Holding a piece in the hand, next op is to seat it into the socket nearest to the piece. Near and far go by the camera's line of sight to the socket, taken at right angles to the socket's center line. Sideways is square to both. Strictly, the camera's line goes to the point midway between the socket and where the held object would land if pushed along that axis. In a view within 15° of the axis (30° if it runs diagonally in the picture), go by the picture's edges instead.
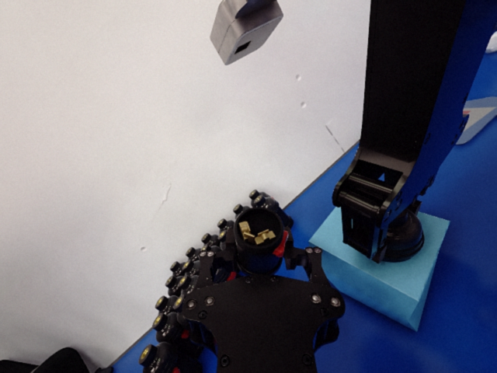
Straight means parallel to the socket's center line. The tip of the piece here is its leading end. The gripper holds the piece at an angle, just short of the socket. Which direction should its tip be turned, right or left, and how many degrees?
Left, 4.7 degrees
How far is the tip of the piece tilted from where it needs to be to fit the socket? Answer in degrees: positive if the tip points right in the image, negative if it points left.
+4.7°
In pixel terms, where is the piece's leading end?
(388, 235)
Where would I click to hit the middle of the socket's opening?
(383, 236)
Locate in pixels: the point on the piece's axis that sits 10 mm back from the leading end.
(388, 227)
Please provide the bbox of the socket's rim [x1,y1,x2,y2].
[352, 215, 419, 262]
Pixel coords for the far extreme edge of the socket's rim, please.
(388, 216)
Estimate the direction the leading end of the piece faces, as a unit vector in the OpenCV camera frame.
[0.34, 0.76, 0.56]
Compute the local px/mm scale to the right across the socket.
1.6
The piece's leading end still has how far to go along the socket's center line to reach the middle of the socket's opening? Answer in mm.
1.7 mm
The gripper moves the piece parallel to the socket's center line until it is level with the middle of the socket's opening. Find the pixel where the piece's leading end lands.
(388, 237)
